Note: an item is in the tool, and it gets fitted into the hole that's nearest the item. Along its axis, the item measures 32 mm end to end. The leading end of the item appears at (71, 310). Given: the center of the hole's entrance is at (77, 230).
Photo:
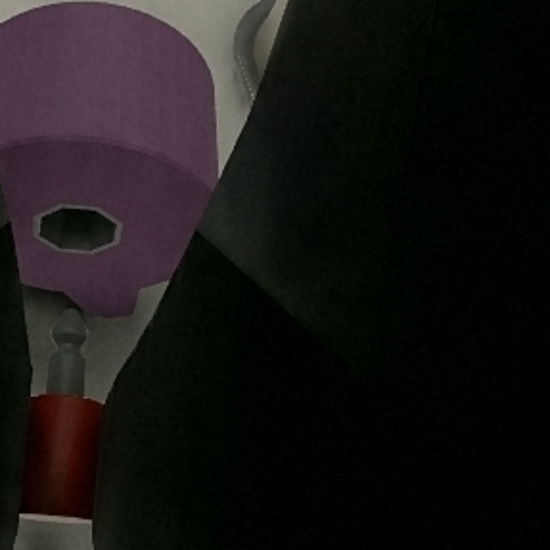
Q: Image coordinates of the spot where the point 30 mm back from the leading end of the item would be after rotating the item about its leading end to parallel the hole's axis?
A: (56, 505)
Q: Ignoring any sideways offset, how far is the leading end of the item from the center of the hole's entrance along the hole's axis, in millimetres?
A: 13 mm
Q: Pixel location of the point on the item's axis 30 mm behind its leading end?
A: (55, 508)
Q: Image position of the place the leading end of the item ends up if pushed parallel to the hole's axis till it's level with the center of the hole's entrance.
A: (76, 243)
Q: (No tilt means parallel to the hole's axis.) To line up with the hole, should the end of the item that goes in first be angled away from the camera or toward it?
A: away
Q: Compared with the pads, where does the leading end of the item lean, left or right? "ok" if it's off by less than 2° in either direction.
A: ok
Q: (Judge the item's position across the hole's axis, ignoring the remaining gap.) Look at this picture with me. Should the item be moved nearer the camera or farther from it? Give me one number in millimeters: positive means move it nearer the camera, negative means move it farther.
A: +4 mm
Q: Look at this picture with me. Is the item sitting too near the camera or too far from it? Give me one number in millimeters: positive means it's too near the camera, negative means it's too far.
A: -4 mm
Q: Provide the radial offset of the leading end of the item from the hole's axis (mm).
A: 4 mm
